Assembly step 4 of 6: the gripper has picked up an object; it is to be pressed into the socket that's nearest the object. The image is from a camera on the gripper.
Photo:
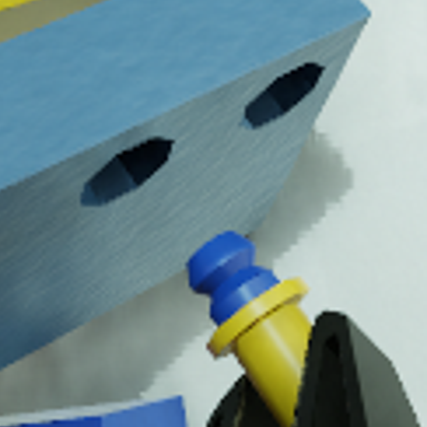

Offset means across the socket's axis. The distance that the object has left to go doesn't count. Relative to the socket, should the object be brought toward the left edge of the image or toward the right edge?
It should be brought toward the left edge.
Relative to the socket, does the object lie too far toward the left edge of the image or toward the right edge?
It lies too far toward the right edge.
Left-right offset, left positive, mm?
-5.0 mm
